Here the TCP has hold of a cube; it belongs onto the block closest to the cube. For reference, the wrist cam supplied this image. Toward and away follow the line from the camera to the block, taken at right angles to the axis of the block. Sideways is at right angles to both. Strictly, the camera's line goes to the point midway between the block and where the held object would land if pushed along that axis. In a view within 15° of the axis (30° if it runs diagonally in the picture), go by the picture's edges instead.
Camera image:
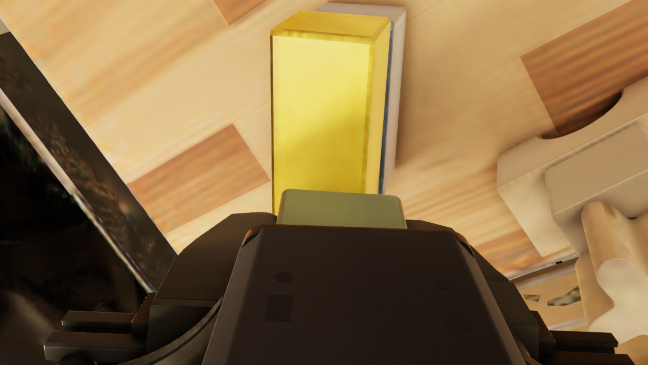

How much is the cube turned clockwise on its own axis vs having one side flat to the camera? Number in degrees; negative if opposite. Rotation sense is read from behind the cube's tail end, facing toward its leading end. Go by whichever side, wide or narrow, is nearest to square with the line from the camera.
5
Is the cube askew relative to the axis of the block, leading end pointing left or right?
left
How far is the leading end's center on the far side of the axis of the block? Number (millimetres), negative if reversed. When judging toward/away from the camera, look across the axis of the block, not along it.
10.7
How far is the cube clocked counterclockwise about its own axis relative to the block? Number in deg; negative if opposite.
-2
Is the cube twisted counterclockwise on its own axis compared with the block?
no
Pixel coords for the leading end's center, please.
(337, 239)
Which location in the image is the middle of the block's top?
(317, 141)
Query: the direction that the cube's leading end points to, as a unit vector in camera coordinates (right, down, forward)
[0.01, -0.46, 0.89]
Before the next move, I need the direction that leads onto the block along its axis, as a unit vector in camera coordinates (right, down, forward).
[0.25, -0.43, 0.87]
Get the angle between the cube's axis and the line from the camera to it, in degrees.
33
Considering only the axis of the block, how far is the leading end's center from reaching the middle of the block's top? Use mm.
21.3 mm
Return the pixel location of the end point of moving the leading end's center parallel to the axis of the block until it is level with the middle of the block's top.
(355, 202)
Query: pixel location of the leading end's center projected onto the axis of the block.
(294, 173)
